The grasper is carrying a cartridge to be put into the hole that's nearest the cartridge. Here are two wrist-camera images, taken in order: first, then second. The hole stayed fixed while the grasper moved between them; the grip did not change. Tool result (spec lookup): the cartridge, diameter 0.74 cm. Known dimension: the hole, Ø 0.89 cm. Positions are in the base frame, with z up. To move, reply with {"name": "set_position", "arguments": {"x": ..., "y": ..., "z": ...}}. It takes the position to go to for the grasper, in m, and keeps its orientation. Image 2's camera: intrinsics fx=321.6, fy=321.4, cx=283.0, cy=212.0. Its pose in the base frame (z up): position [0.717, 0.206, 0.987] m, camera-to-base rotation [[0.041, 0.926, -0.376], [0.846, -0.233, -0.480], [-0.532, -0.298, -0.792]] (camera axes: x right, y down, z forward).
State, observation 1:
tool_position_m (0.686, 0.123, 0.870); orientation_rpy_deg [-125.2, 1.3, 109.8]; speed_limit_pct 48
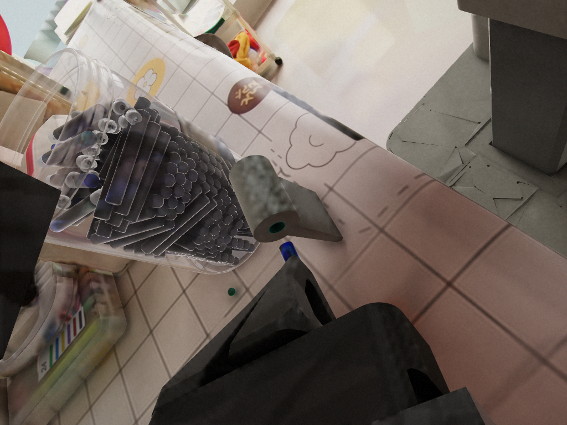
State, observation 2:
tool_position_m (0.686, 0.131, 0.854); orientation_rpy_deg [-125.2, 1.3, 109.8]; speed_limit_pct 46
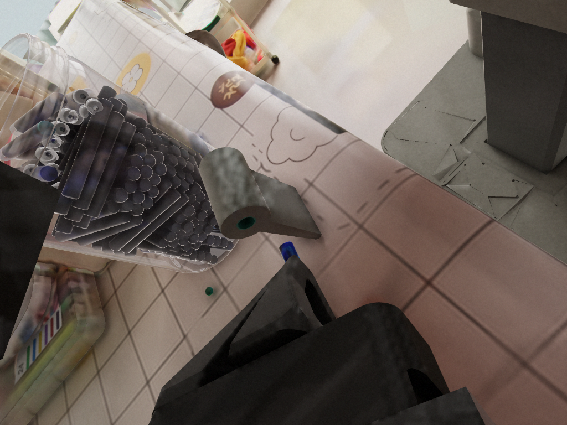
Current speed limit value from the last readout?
46%
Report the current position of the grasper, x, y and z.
(0.686, 0.131, 0.854)
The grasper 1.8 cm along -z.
{"name": "set_position", "arguments": {"x": 0.686, "y": 0.131, "z": 0.836}}
